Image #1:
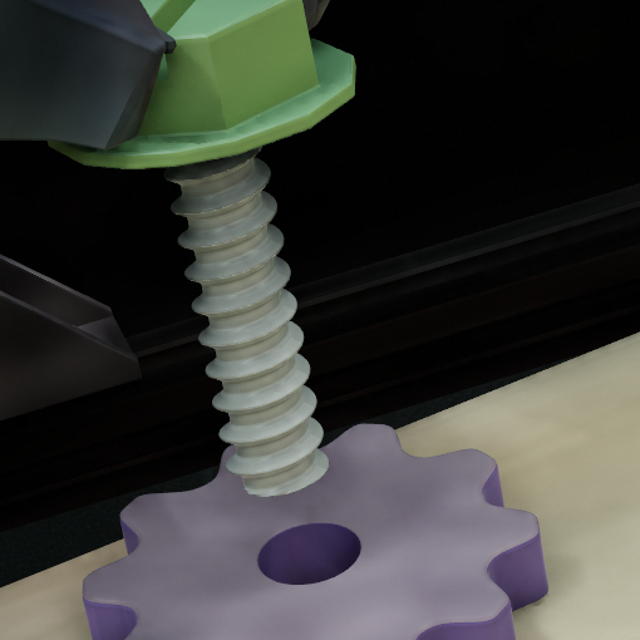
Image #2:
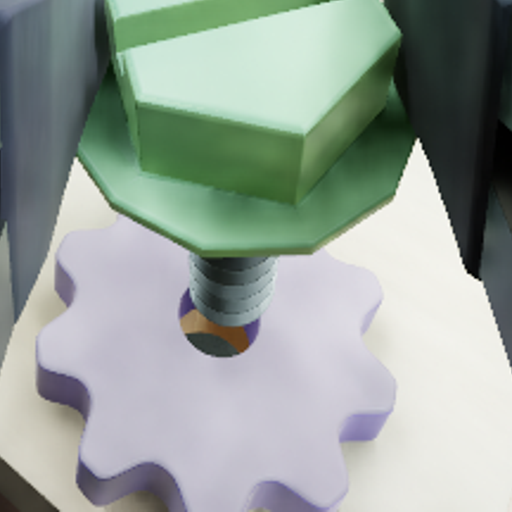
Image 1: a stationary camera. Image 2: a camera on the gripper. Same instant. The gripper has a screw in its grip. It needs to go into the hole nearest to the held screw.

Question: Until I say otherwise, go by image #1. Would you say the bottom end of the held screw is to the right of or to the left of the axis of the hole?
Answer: Left

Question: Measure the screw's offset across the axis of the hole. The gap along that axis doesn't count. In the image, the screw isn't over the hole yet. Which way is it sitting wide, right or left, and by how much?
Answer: Left, 1 mm

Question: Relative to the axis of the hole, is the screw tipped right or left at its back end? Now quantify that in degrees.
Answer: 0 degrees

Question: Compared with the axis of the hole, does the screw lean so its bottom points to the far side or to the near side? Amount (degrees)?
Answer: 10 degrees to the near side

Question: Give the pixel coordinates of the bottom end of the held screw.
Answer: (285, 477)

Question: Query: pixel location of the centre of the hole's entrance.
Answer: (309, 552)

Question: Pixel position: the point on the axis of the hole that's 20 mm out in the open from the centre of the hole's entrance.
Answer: (281, 410)

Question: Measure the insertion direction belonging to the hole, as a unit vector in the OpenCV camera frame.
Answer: [0.14, 0.83, 0.54]

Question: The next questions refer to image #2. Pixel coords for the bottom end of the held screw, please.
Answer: (227, 287)

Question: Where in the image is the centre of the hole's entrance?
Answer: (219, 314)

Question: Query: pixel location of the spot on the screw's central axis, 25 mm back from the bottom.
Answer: (232, 193)

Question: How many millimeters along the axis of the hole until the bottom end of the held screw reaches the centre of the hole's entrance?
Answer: 10 mm

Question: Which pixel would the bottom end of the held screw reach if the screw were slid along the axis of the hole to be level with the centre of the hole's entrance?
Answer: (217, 325)

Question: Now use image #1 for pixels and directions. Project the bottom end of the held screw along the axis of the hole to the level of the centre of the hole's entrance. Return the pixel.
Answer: (299, 548)
